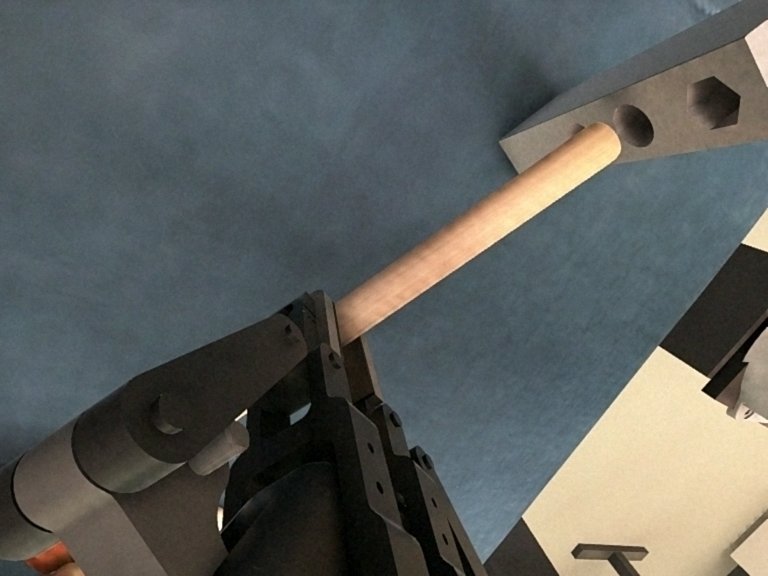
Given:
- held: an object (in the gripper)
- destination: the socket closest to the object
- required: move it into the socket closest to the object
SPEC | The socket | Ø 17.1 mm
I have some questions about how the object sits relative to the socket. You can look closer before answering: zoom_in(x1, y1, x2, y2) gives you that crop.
zoom_in(528, 20, 768, 260)
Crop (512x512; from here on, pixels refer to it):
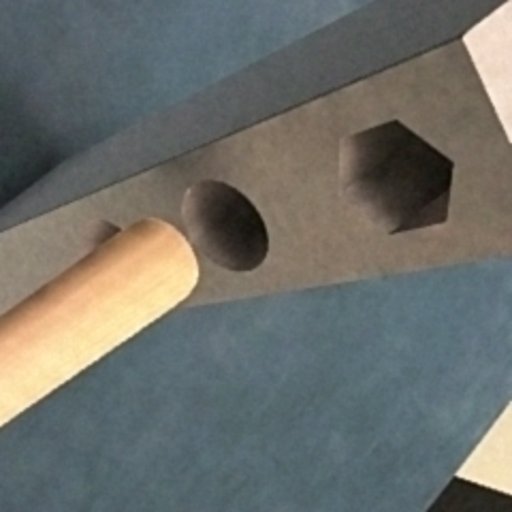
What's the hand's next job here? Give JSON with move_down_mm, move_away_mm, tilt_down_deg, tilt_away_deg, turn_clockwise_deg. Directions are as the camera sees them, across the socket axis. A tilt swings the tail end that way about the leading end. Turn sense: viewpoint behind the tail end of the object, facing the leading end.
{"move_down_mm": 1.9, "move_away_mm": 3.0, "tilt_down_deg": 2, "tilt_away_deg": -3, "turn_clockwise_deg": 0}
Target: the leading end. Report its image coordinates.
(170, 251)
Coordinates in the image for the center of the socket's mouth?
(223, 227)
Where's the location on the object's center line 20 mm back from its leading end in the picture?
(64, 326)
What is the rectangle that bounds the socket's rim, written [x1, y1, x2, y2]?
[181, 180, 268, 271]
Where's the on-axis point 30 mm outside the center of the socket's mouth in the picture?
(74, 339)
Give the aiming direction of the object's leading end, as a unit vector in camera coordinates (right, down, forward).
[0.82, -0.57, -0.09]
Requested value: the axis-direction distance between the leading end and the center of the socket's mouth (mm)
10.9
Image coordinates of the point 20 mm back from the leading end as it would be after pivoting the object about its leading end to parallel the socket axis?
(69, 328)
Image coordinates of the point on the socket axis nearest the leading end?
(169, 267)
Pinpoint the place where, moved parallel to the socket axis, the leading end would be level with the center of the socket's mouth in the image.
(226, 210)
